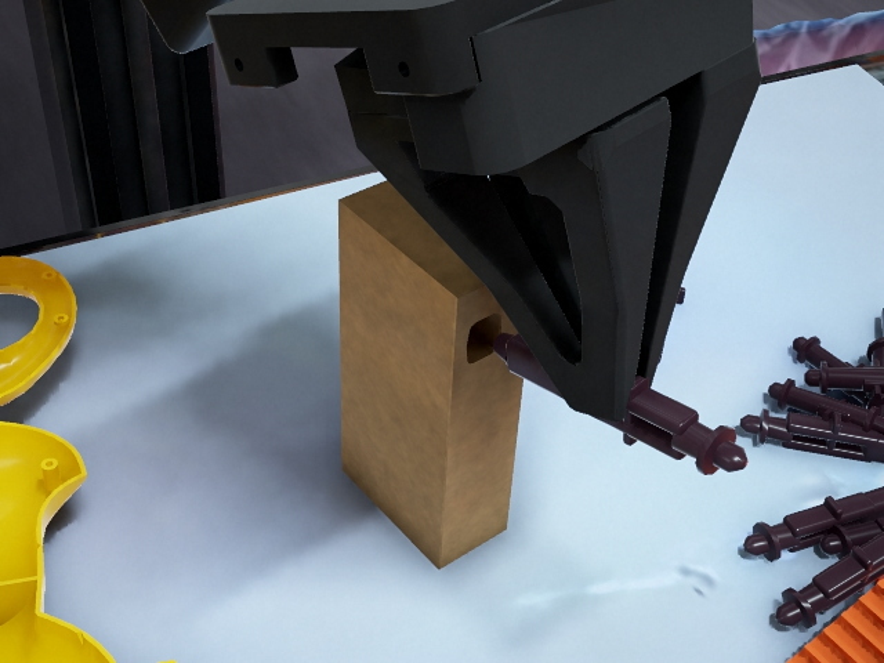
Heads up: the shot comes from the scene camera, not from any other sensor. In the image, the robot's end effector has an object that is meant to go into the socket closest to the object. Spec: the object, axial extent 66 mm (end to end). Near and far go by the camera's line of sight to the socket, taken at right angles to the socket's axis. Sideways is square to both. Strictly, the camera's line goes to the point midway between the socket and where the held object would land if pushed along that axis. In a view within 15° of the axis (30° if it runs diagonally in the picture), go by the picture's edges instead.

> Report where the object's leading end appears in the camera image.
[500, 342]

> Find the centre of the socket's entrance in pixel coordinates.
[484, 338]

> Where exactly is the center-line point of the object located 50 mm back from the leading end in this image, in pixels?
[678, 431]

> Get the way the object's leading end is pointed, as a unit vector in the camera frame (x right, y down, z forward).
[-0.70, -0.36, 0.61]

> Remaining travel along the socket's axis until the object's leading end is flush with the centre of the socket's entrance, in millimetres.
4.8 mm

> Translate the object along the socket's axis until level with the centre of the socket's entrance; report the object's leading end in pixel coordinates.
[487, 331]

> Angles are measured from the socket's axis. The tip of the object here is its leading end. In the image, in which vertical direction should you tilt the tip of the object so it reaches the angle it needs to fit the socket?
Up

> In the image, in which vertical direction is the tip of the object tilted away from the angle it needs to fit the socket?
Down

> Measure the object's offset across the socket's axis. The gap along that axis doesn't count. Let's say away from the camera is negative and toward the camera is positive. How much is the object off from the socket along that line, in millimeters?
+0.9 mm

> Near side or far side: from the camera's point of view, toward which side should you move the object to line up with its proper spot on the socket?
Far side
